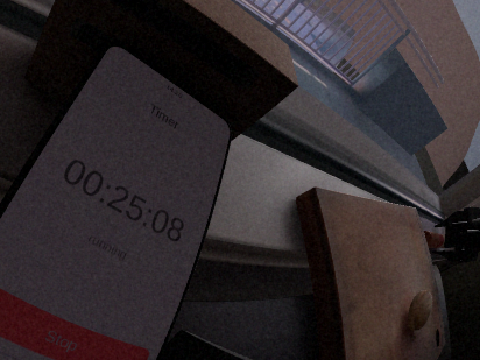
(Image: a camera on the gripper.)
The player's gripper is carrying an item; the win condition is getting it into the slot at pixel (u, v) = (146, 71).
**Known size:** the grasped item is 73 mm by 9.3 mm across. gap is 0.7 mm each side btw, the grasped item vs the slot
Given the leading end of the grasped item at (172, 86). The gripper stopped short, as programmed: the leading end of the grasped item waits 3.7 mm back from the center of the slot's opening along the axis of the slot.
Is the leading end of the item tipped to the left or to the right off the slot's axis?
right
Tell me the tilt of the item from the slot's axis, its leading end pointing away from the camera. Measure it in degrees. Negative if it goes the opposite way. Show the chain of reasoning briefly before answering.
Leading end at (172, 86)
50 mm back along its center line: (133, 179)
If it were straight, that would be at (146, 172)
The difference has a component of 13.7 px further from the camera
At about 1.56 px/mm, that's 13.7 / 1.56 = 8.8 mm
Its rear end leans asin(8.8 / 50) = 10° that way, so its leading end points nearer to the camera
So: -10
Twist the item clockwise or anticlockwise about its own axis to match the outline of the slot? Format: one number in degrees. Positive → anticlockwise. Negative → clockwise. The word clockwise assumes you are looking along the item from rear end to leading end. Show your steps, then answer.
Across its leading end, its midline runs from (114, 45) to (224, 123)
Matched to the slot, that would run from (112, 47) to (226, 121)
So it's rolled about 3° clockwise
So: +3
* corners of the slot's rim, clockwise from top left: (84, 21), (215, 106), (202, 118), (75, 37)
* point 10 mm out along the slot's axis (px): (141, 84)
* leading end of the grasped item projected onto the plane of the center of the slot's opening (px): (173, 81)
